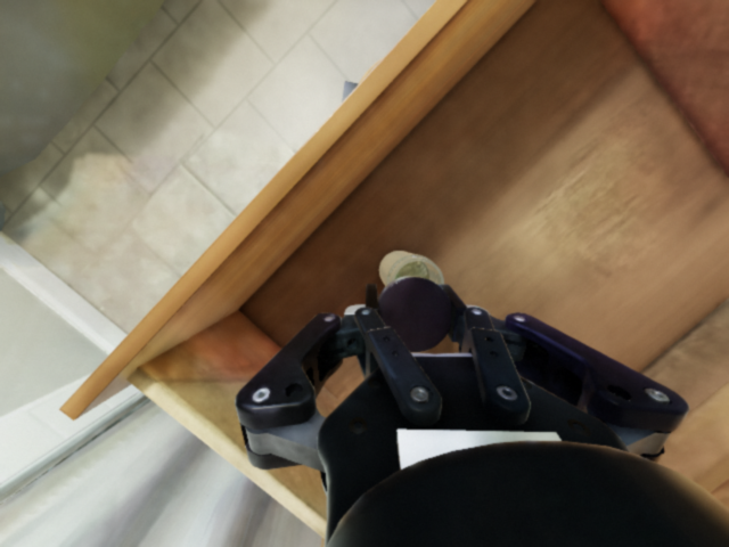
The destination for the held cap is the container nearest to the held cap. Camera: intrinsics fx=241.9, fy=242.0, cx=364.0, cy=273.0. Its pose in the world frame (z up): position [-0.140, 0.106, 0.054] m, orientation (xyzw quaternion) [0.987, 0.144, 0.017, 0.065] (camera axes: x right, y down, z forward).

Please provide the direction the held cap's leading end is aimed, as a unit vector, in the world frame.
[0.04, -0.07, -1.00]

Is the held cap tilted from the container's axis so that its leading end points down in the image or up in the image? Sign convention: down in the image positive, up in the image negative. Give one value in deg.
5

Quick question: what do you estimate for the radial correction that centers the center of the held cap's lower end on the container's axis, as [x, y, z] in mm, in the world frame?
[5.7, 14.2, 0.0]

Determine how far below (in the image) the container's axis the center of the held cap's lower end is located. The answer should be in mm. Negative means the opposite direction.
12.0

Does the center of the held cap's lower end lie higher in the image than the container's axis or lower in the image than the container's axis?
lower

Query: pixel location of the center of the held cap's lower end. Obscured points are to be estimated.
[410, 311]

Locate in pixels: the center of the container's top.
[417, 284]

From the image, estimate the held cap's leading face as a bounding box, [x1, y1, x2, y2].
[375, 275, 446, 345]

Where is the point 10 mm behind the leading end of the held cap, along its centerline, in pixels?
[414, 314]

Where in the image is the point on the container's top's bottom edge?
[416, 311]

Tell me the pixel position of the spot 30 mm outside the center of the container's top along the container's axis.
[429, 294]

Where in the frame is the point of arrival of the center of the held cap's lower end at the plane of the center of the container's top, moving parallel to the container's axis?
[404, 301]

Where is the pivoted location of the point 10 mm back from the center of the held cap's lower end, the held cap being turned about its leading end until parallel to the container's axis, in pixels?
[414, 315]
